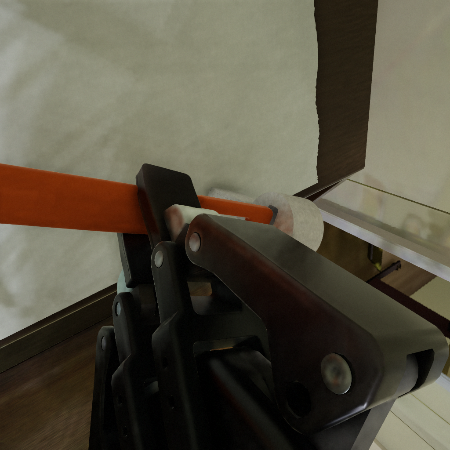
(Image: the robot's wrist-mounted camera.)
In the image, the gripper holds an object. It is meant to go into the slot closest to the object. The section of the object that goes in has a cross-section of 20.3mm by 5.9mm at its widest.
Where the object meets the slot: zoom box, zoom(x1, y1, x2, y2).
zoom(200, 190, 300, 290)
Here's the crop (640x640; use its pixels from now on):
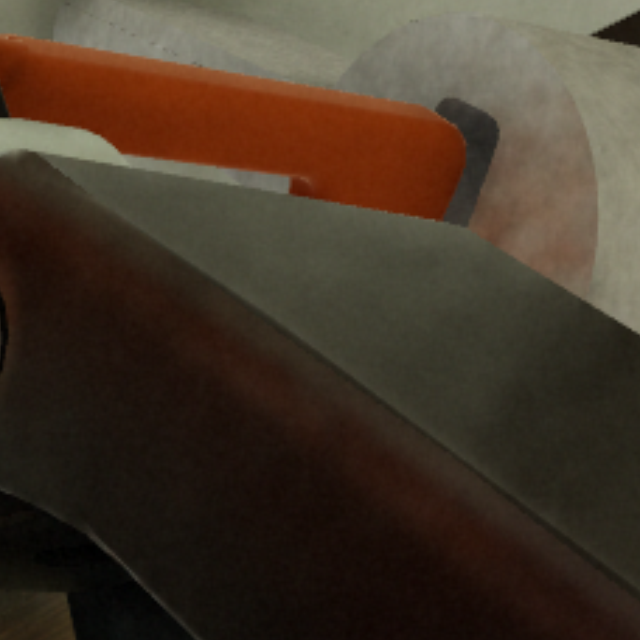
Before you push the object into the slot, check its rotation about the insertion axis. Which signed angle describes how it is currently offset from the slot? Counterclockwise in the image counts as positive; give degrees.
-5°
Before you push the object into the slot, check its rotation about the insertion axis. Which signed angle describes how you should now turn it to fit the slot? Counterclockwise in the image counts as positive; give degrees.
+5°
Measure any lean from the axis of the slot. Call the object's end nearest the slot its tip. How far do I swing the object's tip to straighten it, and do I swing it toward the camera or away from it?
3°, toward the camera
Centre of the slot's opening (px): [428, 230]
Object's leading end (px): [418, 226]
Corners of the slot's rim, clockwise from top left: [441, 90], [505, 122], [415, 371], [357, 332]
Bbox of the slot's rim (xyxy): [357, 90, 505, 371]
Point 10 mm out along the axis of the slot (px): [342, 219]
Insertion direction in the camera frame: [0.78, 0.09, 0.62]
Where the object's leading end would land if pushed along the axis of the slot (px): [428, 227]
